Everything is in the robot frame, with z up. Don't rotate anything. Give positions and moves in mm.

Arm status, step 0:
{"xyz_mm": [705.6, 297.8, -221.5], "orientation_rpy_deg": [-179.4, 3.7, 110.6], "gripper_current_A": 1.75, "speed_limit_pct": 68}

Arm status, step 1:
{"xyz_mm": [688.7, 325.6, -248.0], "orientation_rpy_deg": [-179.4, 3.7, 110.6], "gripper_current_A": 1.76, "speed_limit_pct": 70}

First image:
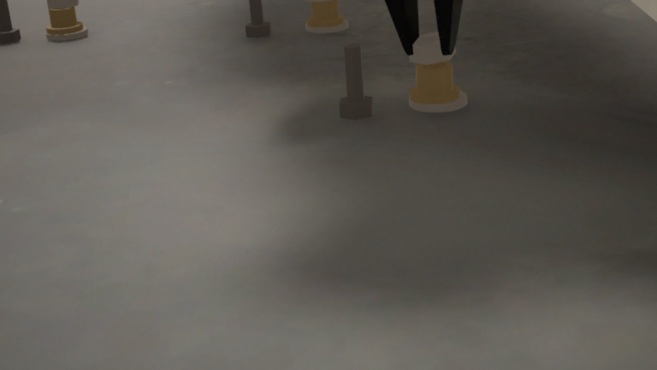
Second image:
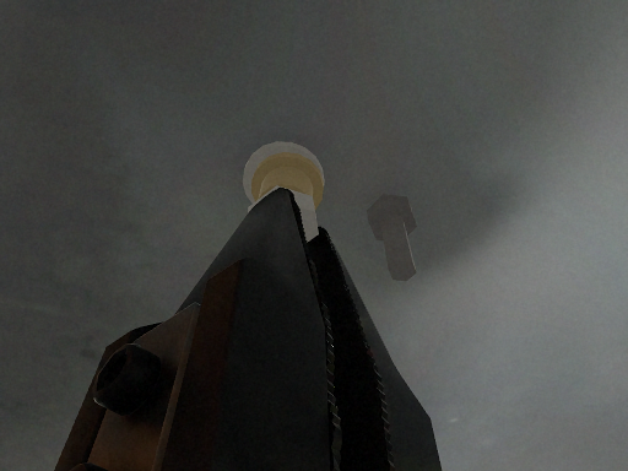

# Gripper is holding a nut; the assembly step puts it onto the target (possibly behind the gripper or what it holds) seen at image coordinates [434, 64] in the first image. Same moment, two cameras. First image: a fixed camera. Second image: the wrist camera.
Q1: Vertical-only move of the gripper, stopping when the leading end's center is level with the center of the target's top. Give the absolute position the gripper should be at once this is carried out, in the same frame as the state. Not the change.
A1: [688.7, 325.6, -250.1]
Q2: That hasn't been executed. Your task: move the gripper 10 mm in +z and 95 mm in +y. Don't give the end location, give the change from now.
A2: [0.0, 95.0, 10.0]
